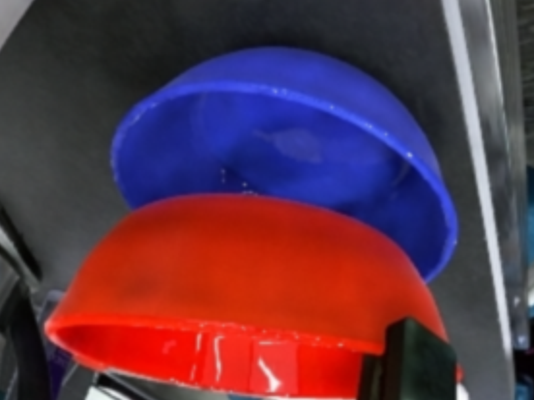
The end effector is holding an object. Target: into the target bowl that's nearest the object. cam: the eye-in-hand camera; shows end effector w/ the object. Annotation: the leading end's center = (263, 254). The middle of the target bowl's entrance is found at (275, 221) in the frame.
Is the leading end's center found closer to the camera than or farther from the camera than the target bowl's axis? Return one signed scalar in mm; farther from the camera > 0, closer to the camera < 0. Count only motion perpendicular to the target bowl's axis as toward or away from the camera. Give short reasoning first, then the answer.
Leading end at (263, 254), target bowl at (275, 221)
Gap along the axis ≈ 18.6 mm
Pushed straight in, it lands at (276, 212)
Its miss has a component of 8.6 px closer to the camera
Scale that way ≈ 1.36 px/mm
Offset = 8.6 / 1.36 = 6.3 mm
=> -6.3
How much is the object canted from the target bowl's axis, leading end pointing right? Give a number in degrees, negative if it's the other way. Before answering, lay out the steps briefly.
Leading end at (263, 254)
30 mm back along its center line: (254, 334)
If it were straight, that would be at (241, 328)
The difference has a component of 14.8 px right
At about 2.93 px/mm, that's 14.8 / 2.93 = 5.1 mm
Its back end leans asin(5.1 / 30) = 10° that way, so its leading end points left
=> -10
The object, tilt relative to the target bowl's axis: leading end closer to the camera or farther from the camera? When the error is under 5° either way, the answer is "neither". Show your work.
If it were straight, the object would be seen about 62° from end-on
It's seen about 70° from end-on
Its back end leans 70 - 62 = 8° farther from the camera, so its leading end points closer to the camera
=> Closer
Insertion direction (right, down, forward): [0.14, -0.79, 0.60]
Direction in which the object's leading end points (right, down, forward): [0.02, -0.89, 0.45]
